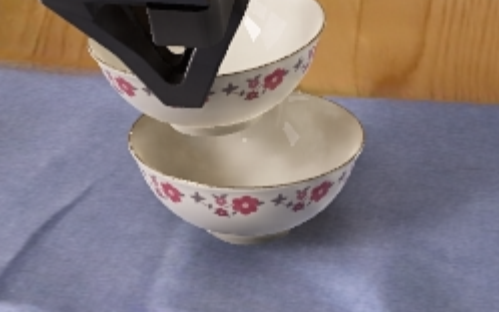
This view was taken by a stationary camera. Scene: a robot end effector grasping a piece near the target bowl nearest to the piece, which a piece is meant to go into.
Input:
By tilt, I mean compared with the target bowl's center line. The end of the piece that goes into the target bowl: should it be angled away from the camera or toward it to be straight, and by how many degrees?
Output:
Toward the camera, 4°
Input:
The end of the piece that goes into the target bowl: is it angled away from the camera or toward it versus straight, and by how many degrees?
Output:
Away from the camera, 4°
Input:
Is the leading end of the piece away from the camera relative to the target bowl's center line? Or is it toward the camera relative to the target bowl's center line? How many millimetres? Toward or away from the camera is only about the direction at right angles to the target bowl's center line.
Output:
Away, 9.3 mm
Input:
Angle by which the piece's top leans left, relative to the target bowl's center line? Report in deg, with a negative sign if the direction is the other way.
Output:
5
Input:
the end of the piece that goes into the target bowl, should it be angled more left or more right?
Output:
left
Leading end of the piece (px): (216, 112)
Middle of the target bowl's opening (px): (246, 132)
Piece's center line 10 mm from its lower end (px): (213, 89)
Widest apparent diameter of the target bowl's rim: 228 px
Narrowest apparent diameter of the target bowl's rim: 98 px
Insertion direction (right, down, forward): [0.01, 0.95, 0.30]
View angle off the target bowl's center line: 65 degrees
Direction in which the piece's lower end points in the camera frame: [0.09, 0.93, 0.36]
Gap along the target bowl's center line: 4.6 mm
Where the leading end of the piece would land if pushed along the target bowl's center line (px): (216, 123)
